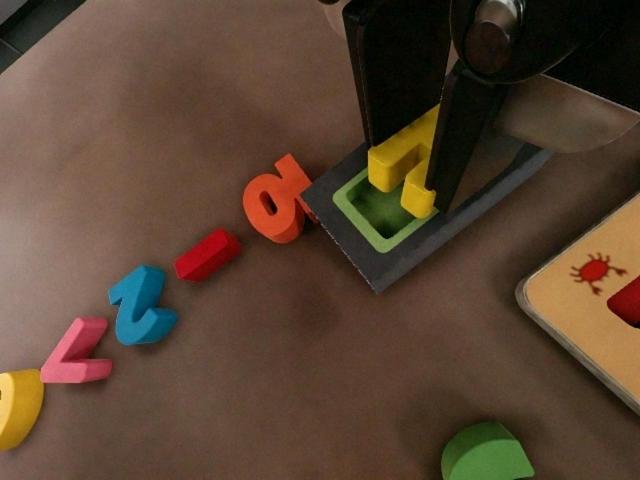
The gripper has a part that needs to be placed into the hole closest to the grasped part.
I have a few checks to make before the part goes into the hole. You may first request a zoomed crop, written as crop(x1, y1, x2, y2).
crop(240, 0, 590, 350)
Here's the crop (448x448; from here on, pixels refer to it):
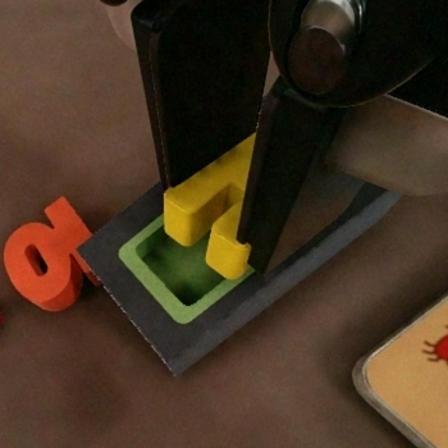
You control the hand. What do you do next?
Tilt the part's tail end 5 degrees to the left and 5 degrees nearer to the camera, pivoting on its bottom. Turn it 6 degrees clockwise, as seen from its tail end. Shift the part 7.0 mm to the left and 4.8 mm nearer to the camera. Then push it straight in.
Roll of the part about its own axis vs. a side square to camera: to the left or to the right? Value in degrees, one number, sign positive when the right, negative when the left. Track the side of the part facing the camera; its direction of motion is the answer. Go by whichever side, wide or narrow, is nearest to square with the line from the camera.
-26
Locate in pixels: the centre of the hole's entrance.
(207, 238)
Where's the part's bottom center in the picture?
(240, 214)
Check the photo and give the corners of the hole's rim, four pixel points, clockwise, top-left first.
(131, 249), (226, 174), (295, 224), (187, 309)
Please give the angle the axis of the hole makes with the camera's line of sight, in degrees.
31
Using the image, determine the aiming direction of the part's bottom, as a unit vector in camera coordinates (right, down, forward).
[0.20, 0.39, 0.90]
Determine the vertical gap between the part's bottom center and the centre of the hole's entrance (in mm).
3.6
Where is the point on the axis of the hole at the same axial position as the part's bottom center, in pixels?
(208, 230)
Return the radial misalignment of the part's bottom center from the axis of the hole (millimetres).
8.5
